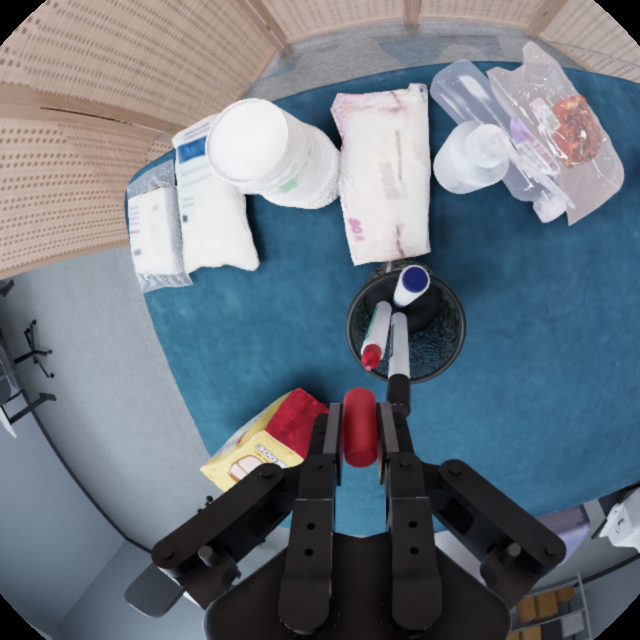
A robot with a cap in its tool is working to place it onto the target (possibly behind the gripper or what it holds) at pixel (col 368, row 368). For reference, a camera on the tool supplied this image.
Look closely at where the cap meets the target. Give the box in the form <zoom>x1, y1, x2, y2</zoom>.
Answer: <zoom>320, 350, 420, 450</zoom>
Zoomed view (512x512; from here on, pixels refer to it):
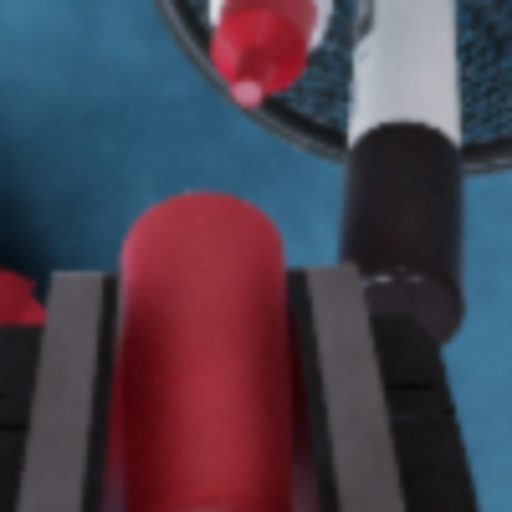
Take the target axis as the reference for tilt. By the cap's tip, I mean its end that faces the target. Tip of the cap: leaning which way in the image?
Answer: Left
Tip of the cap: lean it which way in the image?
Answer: Right
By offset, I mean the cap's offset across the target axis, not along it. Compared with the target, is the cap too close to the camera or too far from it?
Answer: Too far
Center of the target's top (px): (248, 93)
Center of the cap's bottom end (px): (202, 258)
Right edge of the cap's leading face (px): (282, 266)
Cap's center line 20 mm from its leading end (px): (206, 377)
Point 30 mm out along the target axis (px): (220, 230)
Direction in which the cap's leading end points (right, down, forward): [0.10, -0.35, 0.93]
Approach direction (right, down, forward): [0.24, -0.33, 0.91]
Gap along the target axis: 27.7 mm
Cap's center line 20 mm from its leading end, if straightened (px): (176, 374)
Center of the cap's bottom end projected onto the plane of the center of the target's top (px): (230, 130)
